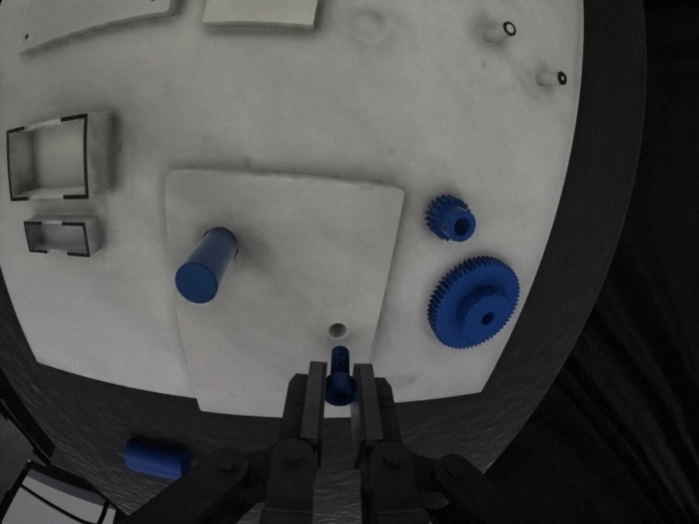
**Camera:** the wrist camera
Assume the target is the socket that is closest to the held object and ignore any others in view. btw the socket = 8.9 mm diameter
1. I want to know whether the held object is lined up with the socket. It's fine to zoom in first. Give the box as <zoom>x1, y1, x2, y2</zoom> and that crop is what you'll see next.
<zoom>260, 280, 400, 420</zoom>
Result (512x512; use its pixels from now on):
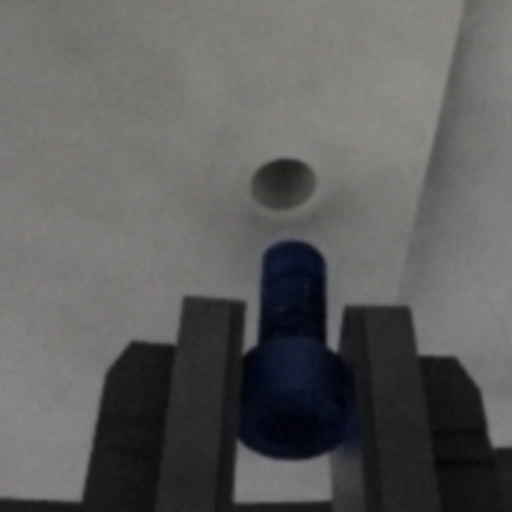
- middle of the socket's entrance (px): (283, 185)
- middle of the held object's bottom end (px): (294, 262)
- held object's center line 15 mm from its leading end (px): (292, 349)
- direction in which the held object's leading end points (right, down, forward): [-0.01, -0.41, 0.91]
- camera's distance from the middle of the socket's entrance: 15.5 cm
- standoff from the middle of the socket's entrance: 22 mm
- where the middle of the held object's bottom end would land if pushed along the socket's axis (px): (273, 158)
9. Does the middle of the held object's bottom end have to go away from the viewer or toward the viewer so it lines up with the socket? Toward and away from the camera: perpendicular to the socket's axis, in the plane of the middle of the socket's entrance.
away
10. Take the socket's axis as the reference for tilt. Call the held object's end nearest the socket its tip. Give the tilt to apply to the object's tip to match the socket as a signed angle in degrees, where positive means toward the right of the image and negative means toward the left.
-8°
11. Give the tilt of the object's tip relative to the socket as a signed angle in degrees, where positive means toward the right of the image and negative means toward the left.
+8°
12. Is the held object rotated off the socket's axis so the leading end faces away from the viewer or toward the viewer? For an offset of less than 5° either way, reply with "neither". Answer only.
neither
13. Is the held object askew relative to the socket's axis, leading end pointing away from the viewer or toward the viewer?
away
